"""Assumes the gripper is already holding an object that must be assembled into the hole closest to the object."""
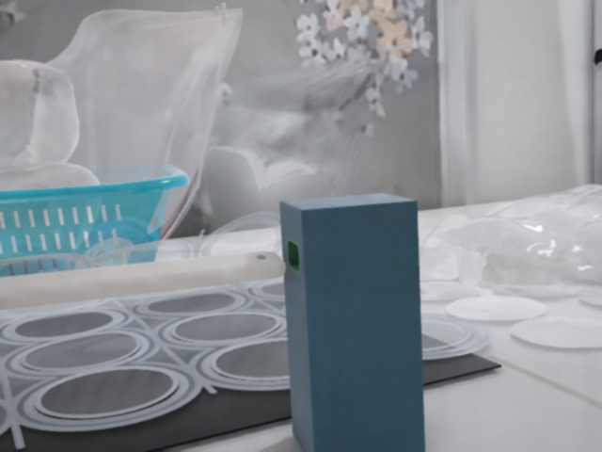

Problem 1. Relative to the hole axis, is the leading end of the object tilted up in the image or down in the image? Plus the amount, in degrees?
0°

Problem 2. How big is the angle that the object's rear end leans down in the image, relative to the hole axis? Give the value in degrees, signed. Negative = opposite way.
0

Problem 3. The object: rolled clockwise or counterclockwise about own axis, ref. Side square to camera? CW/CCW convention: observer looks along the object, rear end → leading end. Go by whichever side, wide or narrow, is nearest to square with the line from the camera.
clockwise

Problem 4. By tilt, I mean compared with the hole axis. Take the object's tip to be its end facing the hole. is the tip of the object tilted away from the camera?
yes

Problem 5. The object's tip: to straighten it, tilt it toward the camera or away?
Toward, by 8°.

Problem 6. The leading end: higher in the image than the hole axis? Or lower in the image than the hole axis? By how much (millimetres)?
lower, 2.1 mm

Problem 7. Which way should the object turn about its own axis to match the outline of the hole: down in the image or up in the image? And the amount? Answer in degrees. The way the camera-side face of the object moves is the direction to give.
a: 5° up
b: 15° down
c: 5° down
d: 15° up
d

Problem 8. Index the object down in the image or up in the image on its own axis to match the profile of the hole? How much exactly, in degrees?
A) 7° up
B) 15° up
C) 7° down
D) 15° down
B
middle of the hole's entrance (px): [293, 255]
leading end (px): [281, 263]
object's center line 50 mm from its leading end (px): [122, 280]
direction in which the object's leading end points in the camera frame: [0.92, -0.08, 0.38]
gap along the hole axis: 3.5 mm
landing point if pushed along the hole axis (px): [292, 262]
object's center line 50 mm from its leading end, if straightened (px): [120, 279]
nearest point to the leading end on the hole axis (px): [282, 256]
